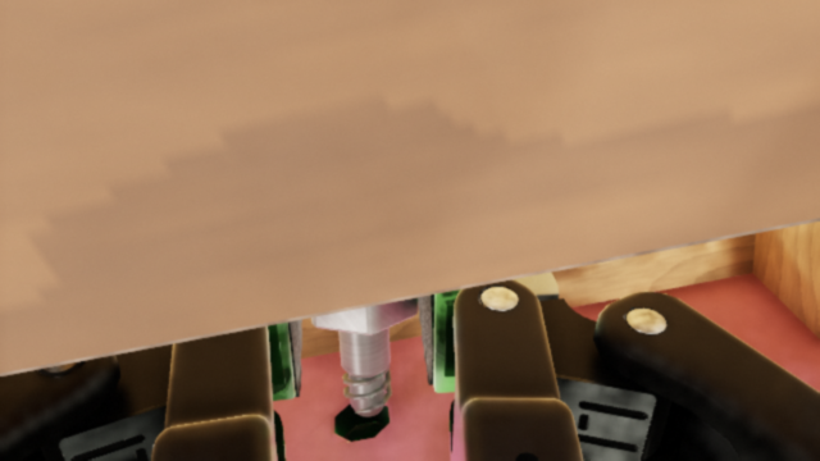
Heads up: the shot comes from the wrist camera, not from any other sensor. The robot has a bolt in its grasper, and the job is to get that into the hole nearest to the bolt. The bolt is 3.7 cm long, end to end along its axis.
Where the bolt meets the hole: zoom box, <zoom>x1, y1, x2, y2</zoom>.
<zoom>260, 240, 480, 460</zoom>
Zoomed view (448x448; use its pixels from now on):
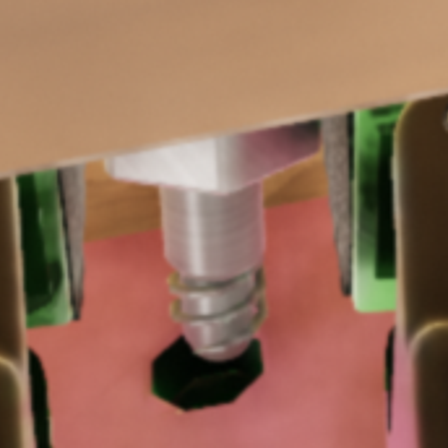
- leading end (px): [220, 347]
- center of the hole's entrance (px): [205, 361]
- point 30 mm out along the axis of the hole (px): [143, 117]
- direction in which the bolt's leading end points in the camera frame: [0.03, 0.93, 0.36]
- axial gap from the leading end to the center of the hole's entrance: 1.9 mm
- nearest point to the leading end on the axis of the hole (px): [201, 347]
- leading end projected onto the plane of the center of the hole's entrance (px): [224, 360]
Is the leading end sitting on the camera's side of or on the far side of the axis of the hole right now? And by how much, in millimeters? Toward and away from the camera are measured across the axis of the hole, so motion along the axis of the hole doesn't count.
0.7 mm to the camera's side
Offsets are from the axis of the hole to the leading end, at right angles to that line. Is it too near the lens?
Yes
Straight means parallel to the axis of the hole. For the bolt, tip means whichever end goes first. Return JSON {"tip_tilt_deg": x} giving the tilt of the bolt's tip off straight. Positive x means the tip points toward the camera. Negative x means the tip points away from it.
{"tip_tilt_deg": 6}
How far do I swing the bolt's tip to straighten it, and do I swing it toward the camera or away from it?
6°, away from the camera
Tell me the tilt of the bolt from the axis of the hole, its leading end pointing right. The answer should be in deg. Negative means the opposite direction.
-9
